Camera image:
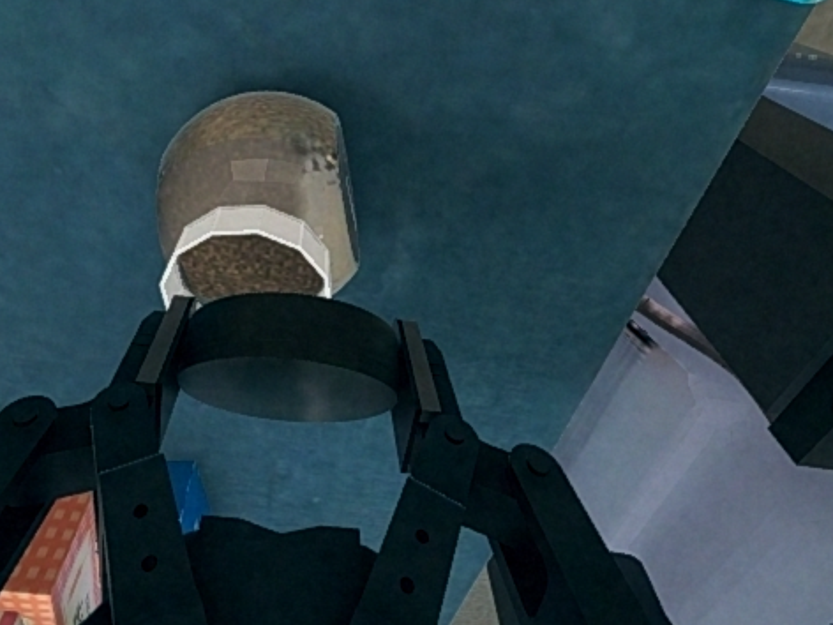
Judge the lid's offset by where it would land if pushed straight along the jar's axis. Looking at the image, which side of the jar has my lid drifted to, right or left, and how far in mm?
Right, 17 mm

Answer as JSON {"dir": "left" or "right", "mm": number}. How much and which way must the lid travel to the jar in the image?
{"dir": "left", "mm": 17}

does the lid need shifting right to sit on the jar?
no

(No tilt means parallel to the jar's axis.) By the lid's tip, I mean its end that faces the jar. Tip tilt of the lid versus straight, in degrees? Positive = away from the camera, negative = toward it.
-21.5°

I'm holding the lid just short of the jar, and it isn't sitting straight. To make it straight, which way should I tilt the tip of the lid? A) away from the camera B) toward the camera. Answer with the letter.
A
